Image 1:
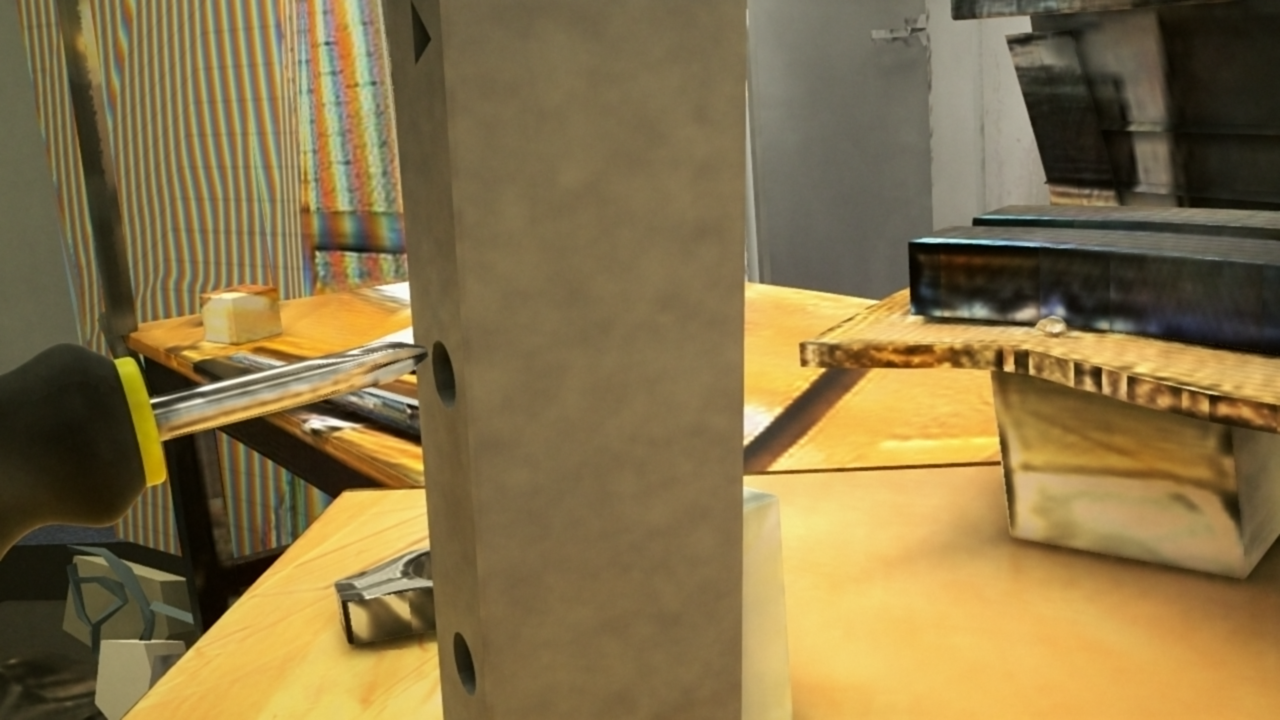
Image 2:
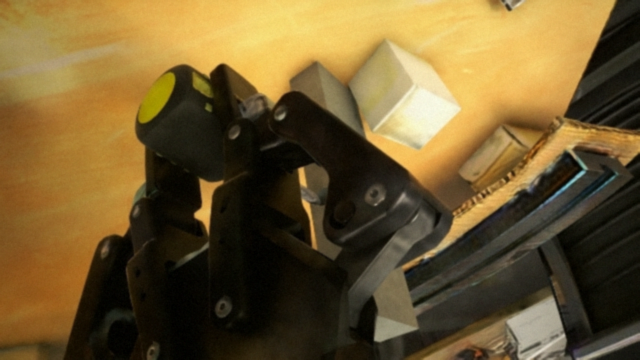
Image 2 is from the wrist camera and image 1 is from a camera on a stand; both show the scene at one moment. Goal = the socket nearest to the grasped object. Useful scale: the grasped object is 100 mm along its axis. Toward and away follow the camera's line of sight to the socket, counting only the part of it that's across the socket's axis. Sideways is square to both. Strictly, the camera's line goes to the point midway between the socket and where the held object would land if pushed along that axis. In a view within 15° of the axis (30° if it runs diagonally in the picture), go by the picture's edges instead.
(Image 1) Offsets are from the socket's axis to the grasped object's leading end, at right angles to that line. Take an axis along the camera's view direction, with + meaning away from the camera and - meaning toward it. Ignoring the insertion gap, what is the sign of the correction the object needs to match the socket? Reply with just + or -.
+
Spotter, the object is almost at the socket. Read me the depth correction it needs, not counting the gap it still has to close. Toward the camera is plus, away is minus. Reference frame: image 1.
-3 mm
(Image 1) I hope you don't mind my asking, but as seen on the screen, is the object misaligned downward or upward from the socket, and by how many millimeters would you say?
Upward, 4 mm
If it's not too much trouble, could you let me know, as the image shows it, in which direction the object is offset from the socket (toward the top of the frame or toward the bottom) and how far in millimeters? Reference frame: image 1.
Toward the top of the frame, 4 mm
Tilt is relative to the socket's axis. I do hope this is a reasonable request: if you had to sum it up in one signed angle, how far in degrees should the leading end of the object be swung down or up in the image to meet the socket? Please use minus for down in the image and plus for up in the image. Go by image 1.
-4°
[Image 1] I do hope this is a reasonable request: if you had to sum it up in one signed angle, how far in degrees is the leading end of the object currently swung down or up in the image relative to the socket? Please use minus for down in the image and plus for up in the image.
+4°
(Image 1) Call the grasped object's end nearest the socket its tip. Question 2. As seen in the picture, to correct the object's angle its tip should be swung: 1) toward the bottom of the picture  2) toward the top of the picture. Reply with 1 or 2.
1
